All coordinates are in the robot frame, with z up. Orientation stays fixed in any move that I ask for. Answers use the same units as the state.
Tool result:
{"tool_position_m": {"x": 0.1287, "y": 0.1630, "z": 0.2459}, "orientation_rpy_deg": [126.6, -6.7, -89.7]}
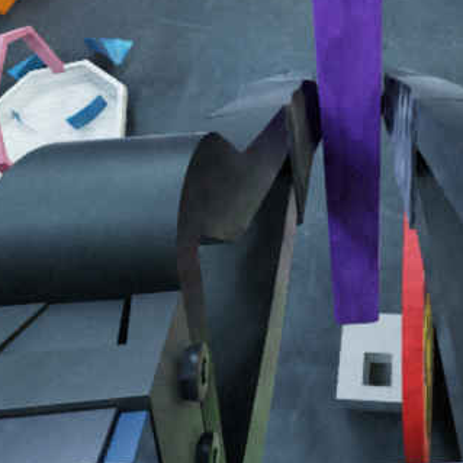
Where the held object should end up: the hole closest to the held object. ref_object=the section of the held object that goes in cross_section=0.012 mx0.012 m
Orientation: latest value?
[126.6, -6.7, -89.7]
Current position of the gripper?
{"x": 0.1287, "y": 0.1630, "z": 0.2459}
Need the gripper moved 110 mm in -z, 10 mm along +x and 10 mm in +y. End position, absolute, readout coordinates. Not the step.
{"x": 0.1387, "y": 0.1730, "z": 0.1359}
